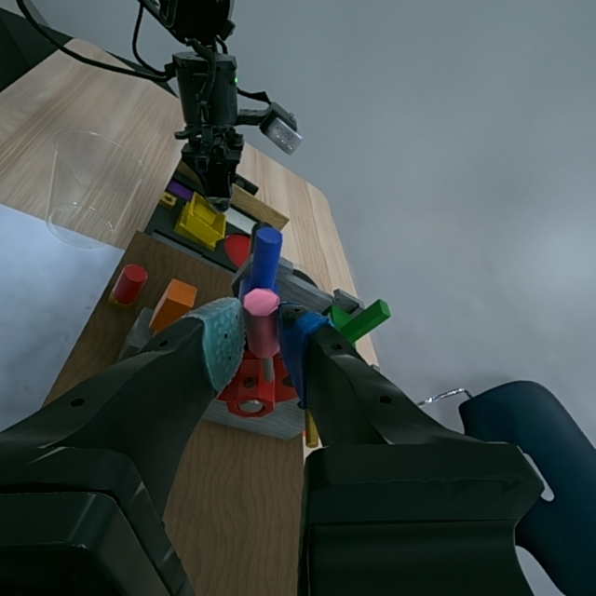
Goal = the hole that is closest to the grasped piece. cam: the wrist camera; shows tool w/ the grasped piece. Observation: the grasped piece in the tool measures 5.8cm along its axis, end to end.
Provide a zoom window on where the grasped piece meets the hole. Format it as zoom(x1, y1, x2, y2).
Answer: zoom(220, 320, 320, 420)
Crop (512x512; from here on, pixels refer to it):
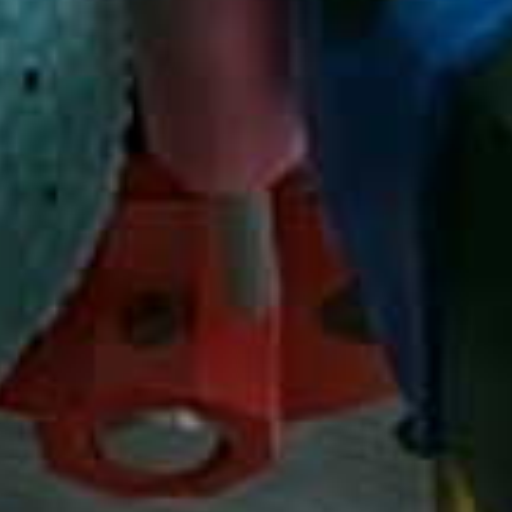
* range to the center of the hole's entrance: 15.9 cm
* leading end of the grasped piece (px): (247, 303)
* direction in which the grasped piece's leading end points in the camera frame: [-0.03, 0.64, 0.77]
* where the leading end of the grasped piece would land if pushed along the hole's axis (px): (248, 310)
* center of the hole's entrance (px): (147, 320)
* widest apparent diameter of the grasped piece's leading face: 49 px
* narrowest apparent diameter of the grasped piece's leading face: 45 px

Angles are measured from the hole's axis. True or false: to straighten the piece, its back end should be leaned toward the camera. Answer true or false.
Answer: false

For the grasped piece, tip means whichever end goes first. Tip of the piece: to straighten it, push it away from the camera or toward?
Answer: Toward

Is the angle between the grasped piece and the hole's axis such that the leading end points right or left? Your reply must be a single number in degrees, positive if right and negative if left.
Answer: -0.6

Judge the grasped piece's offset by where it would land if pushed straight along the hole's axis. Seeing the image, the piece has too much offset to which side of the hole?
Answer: The right

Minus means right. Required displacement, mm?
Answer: 9.2 mm
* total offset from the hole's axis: 9.3 mm
